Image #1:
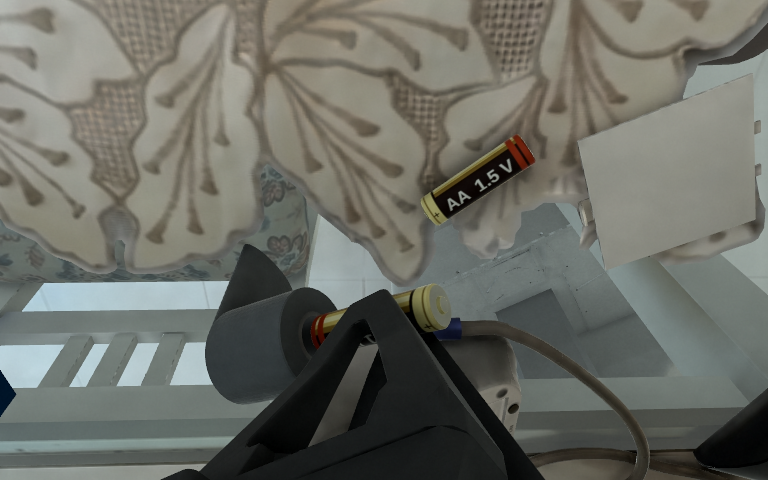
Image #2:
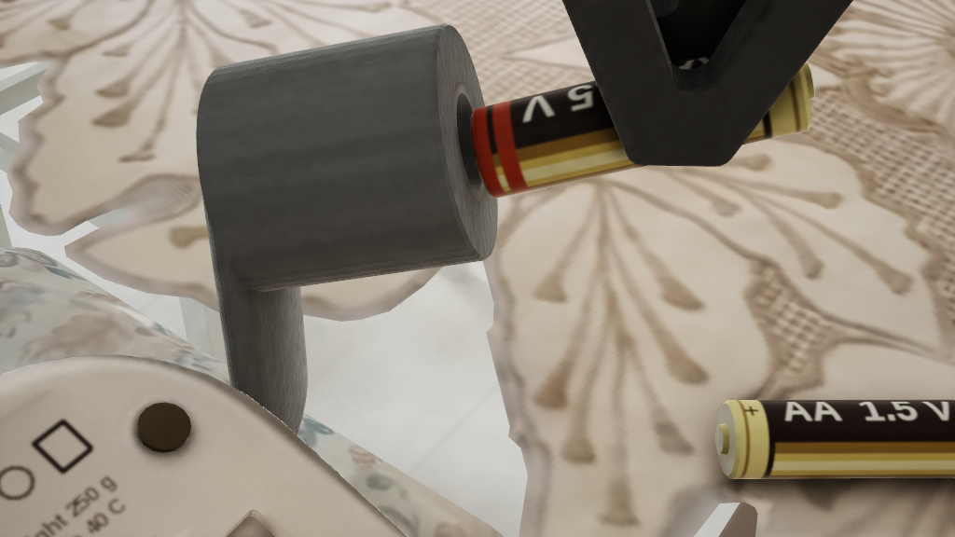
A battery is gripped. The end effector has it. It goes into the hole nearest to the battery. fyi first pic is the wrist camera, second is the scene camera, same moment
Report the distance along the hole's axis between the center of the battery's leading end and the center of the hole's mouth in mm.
1.5 mm
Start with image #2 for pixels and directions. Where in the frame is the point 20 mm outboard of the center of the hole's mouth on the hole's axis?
[597, 121]
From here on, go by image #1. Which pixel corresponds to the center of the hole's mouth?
[316, 337]
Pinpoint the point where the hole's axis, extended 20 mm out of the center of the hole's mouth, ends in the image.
[362, 325]
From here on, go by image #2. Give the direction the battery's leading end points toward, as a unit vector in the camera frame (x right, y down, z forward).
[-0.96, 0.20, 0.21]
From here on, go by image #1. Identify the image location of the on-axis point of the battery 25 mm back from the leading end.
[378, 321]
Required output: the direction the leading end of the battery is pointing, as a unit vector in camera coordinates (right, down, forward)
[-0.80, 0.29, 0.52]
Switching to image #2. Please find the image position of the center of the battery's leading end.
[481, 154]
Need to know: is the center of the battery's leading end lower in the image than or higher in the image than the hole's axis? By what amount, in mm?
2.1 mm lower
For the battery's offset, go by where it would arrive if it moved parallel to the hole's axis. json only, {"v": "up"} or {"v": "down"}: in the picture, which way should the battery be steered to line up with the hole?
{"v": "up"}
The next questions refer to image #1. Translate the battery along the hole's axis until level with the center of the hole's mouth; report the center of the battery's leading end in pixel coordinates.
[320, 335]
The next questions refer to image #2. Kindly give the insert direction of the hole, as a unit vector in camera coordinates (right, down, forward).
[-0.97, 0.14, 0.21]
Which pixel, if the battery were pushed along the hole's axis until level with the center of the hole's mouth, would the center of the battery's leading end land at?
[471, 156]
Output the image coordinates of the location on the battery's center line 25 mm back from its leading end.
[640, 118]
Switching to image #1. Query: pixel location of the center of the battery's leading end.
[323, 334]
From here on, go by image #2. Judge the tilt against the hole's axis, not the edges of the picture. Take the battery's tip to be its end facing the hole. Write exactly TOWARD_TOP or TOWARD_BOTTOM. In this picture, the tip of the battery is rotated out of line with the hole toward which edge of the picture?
TOWARD_BOTTOM
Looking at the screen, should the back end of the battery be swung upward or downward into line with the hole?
downward
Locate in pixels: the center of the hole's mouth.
[469, 142]
